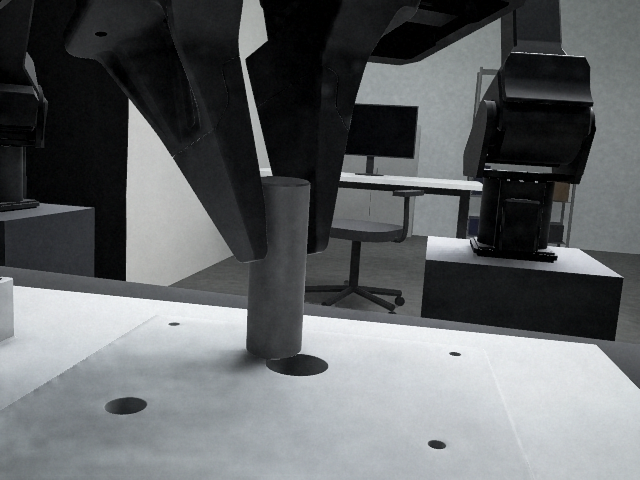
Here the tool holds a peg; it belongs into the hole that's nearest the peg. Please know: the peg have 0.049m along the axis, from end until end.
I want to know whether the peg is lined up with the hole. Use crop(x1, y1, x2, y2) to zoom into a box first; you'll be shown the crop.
crop(100, 160, 410, 470)
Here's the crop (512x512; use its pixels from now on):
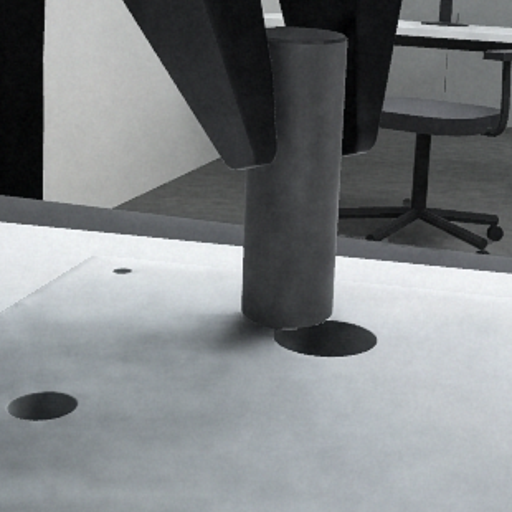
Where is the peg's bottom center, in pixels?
(287, 311)
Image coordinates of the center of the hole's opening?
(325, 336)
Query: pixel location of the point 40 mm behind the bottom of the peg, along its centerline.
(296, 88)
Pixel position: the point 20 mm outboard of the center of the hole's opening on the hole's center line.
(332, 221)
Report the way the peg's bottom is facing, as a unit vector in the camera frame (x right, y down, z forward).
[-0.06, 0.97, 0.23]
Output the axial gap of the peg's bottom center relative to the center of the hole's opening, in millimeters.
1.4 mm
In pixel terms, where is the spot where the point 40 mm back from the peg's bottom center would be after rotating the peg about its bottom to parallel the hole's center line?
(298, 85)
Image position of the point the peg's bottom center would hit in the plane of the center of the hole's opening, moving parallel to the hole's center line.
(286, 319)
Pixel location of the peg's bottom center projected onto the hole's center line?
(325, 328)
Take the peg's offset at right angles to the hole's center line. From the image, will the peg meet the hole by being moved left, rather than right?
No
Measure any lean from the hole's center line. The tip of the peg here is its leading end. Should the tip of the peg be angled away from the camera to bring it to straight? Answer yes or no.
no
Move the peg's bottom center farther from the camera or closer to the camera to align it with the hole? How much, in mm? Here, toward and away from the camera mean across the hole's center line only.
Closer, 8.0 mm
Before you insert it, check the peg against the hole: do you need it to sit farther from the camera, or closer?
Closer
